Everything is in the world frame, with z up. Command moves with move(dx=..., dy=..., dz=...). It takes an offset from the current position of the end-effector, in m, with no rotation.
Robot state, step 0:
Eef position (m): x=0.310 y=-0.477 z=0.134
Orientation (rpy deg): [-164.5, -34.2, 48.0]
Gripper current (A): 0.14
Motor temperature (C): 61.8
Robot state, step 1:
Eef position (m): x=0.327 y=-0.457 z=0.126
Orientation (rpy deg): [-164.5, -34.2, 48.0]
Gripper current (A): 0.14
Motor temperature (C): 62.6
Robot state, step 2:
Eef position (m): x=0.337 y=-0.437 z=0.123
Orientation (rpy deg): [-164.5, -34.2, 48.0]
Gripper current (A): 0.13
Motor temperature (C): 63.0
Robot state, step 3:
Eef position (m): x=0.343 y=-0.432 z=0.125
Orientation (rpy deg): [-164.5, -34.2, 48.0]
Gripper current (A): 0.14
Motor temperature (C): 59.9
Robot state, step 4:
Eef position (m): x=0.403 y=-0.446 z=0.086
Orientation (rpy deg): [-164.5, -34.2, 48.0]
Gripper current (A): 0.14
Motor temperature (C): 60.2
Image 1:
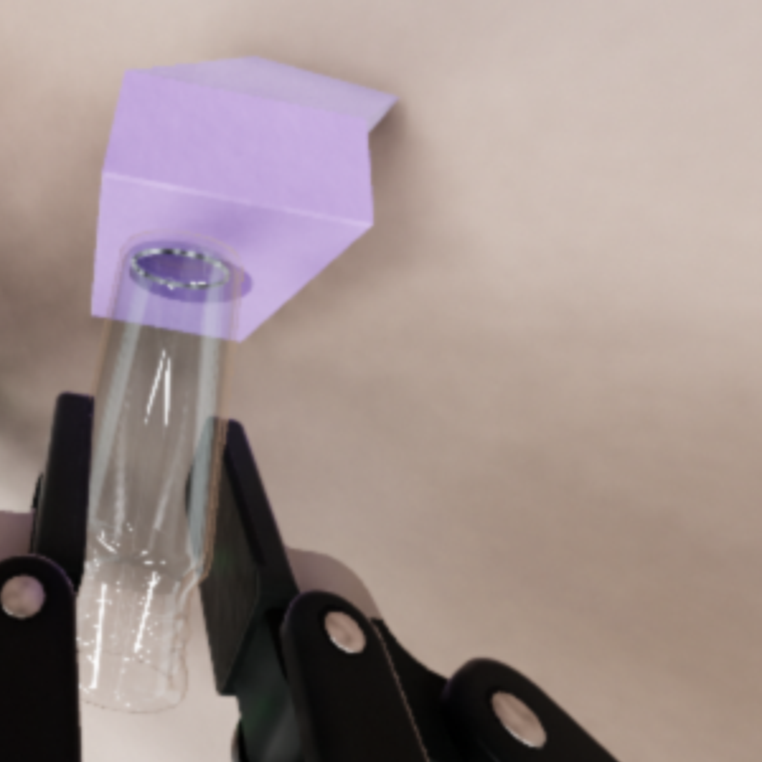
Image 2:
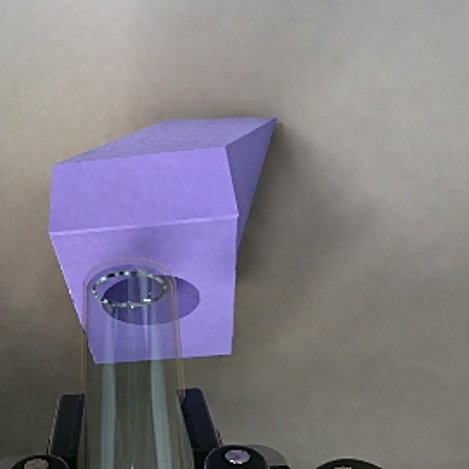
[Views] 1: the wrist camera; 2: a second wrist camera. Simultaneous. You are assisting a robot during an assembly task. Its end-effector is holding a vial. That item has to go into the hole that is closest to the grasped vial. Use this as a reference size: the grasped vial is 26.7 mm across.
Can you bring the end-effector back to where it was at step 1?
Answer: move(dx=-0.076, dy=-0.011, dz=0.040)
